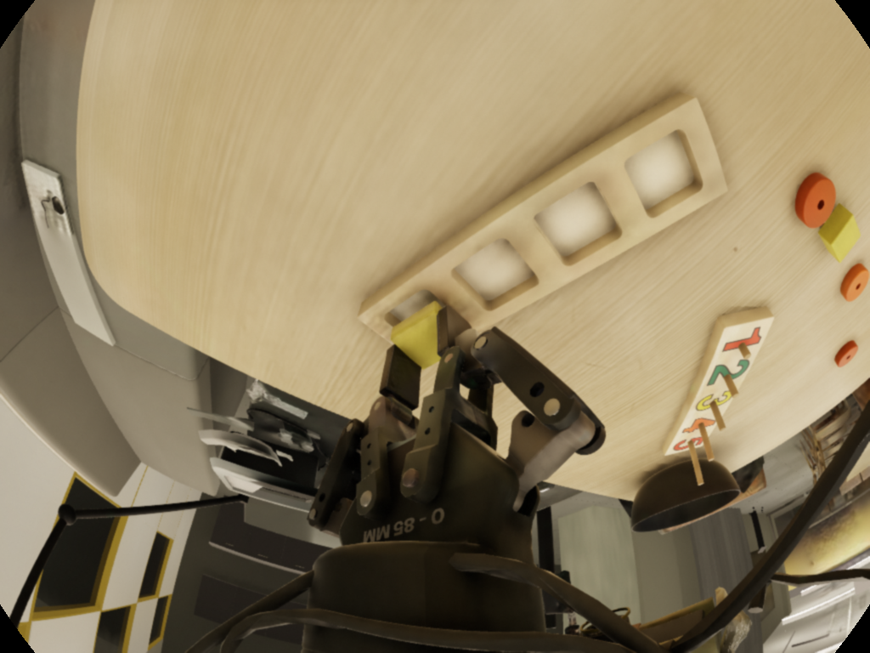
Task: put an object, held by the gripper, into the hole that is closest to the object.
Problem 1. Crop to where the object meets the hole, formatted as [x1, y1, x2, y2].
[350, 250, 510, 410]
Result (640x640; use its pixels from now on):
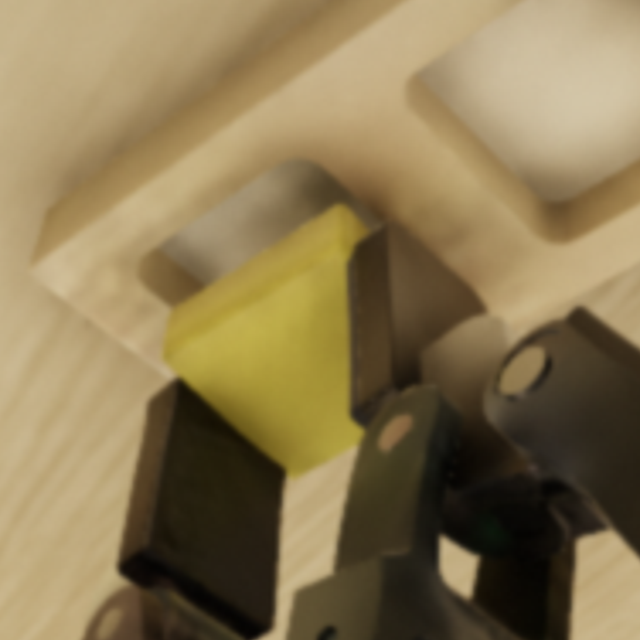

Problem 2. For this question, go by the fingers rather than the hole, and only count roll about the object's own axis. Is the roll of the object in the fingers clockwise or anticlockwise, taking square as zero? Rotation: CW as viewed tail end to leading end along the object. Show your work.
Across its leading end, its midline runs from [232, 374] to [407, 269]
Square in the fingers, that would run from [239, 380] to [400, 262]
So it's rolled about 6° clockwise
=> Clockwise

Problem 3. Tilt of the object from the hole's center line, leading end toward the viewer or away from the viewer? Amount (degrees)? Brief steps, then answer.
If it were straight, the object would be seen about 45° from end-on
It's seen about 38° from end-on
Its tail end leans 45 - 38 = 7° toward the viewer, so its leading end points away from the viewer
=> Away, 7°

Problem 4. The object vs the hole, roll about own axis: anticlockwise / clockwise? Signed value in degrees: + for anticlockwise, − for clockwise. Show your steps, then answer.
Across its leading end, its midline runs from [232, 374] to [407, 269]
Matched to the hole, that would run from [236, 378] to [402, 264]
So it's rolled about 4° clockwise
=> -4

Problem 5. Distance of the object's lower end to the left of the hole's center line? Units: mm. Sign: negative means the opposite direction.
-3.7

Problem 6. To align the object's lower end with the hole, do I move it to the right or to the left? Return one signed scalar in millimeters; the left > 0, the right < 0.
3.7

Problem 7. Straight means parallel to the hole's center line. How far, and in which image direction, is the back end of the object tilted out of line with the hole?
2° to the right
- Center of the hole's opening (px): [295, 285]
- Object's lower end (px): [317, 323]
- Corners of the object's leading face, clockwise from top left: [165, 310], [342, 197], [467, 336], [294, 434]
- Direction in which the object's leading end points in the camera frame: [0.02, -0.60, 0.80]
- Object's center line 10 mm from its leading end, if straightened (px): [311, 375]
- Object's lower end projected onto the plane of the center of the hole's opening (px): [320, 295]
